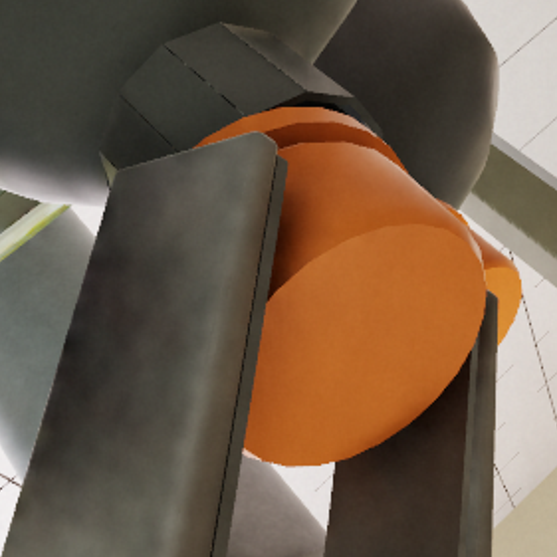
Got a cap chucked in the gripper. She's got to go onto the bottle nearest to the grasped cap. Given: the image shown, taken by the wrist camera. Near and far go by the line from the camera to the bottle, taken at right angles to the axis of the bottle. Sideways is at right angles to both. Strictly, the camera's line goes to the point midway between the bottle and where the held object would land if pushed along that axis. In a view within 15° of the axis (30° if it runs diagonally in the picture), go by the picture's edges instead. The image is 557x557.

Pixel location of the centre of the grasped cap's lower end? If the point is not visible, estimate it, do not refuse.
[272, 241]
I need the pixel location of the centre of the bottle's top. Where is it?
[287, 204]
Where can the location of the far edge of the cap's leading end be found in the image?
[344, 308]
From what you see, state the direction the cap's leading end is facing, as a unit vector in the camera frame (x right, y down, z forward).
[-0.53, -0.52, 0.67]
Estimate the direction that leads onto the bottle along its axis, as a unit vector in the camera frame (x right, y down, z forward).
[-0.63, -0.54, 0.55]
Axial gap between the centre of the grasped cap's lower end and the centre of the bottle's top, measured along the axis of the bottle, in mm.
5 mm
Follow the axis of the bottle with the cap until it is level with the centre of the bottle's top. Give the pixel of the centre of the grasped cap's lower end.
[253, 223]
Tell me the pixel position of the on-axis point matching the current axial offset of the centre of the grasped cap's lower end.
[306, 222]
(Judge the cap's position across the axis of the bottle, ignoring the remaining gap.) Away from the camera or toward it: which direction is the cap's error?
Toward the camera.
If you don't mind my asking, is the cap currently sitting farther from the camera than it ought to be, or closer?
closer
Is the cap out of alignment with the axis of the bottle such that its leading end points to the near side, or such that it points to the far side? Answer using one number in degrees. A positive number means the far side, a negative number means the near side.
8
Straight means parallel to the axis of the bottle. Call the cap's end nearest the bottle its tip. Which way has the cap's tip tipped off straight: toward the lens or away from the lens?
Away from the lens, by 8°.
